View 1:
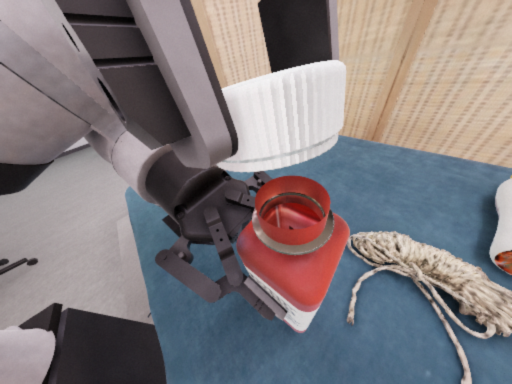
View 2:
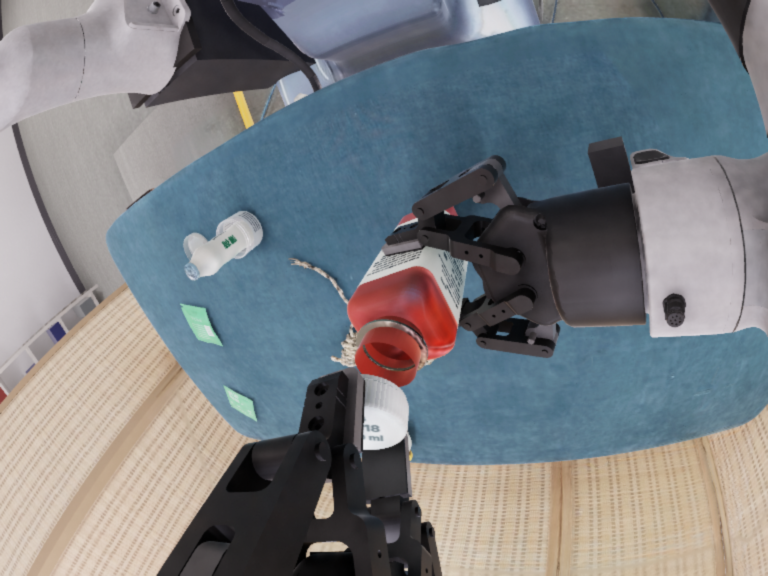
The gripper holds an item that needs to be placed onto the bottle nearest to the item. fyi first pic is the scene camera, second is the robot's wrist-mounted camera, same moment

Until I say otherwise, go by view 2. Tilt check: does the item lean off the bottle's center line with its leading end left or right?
left

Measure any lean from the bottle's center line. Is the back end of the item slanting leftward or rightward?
It slants rightward.

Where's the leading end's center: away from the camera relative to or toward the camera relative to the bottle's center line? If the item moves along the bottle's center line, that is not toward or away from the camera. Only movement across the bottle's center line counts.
toward

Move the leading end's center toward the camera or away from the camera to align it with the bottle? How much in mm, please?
6.6 mm away
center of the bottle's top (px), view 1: (290, 214)
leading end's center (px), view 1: (272, 146)
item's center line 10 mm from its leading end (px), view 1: (266, 113)
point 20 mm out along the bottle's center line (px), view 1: (290, 187)
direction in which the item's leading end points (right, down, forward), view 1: [0.23, 0.83, 0.51]
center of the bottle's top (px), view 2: (391, 350)
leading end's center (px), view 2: (365, 399)
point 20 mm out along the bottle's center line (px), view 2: (381, 375)
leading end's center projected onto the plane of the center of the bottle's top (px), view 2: (389, 341)
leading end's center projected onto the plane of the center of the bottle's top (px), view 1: (279, 221)

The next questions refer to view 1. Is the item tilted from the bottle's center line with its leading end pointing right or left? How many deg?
4° right
